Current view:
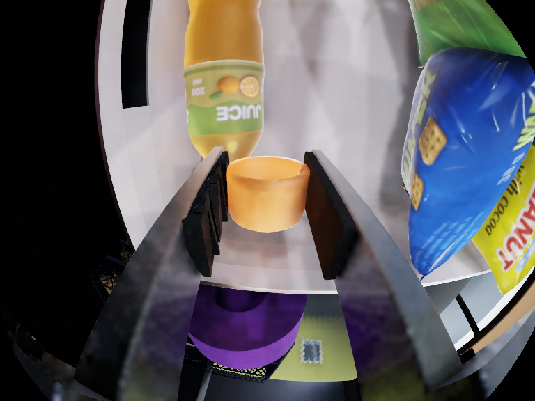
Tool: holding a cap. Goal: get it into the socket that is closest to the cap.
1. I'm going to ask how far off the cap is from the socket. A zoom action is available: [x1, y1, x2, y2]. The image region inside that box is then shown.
[150, 120, 430, 400]
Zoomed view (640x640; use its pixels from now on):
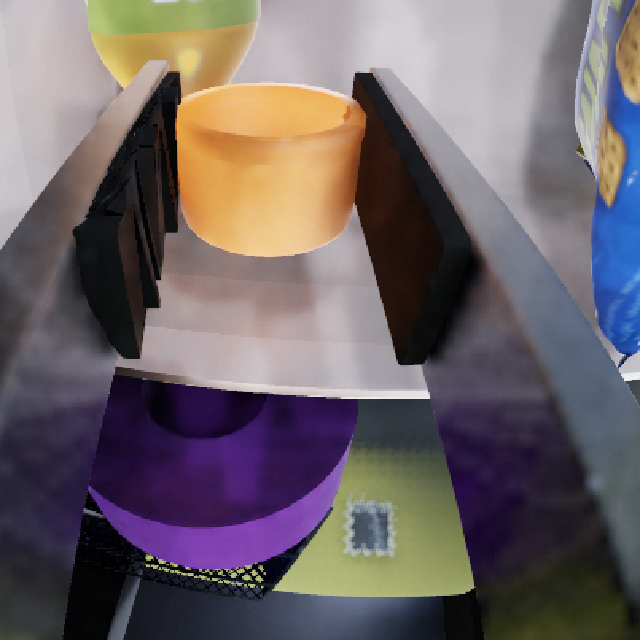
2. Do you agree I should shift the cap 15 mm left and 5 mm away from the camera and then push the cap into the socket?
Yes. It's already straight, so go ahead.
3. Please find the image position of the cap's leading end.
x=267, y=210
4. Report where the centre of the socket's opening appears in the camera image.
x=204, y=387
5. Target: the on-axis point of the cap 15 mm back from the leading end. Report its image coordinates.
x=268, y=130
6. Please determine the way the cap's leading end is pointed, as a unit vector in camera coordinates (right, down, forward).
[-0.01, 0.89, 0.46]
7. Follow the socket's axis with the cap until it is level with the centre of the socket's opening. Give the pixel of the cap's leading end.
x=266, y=399
